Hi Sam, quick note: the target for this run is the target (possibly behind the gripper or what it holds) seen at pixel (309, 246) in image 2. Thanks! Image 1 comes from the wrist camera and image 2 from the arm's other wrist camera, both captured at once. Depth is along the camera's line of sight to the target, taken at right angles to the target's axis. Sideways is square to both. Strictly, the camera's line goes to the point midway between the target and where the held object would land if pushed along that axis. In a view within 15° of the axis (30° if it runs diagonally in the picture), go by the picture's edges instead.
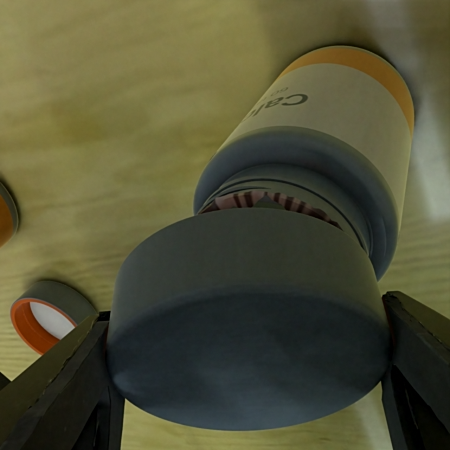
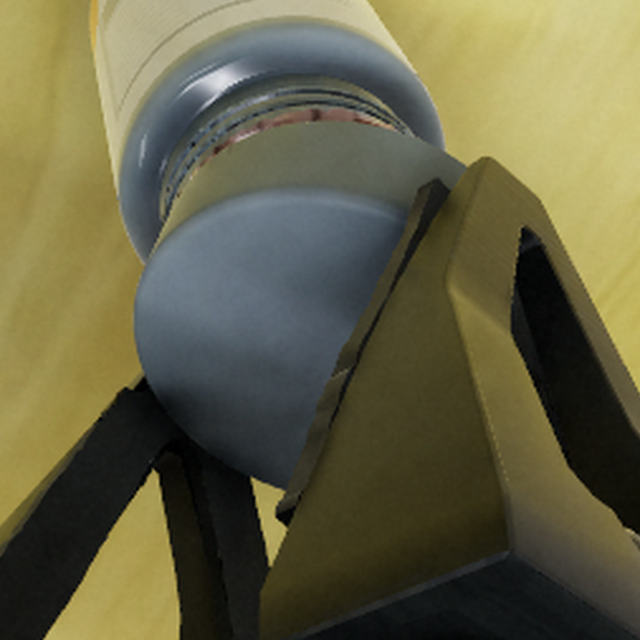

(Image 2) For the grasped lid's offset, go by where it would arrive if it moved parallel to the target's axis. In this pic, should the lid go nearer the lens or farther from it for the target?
Nearer

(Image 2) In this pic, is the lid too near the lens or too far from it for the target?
Too far

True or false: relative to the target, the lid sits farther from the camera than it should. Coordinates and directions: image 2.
True

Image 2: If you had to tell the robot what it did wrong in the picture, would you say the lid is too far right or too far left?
I'd say it's too far right.

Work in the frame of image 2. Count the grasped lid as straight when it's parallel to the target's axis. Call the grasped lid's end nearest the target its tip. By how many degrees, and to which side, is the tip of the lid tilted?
24° to the right
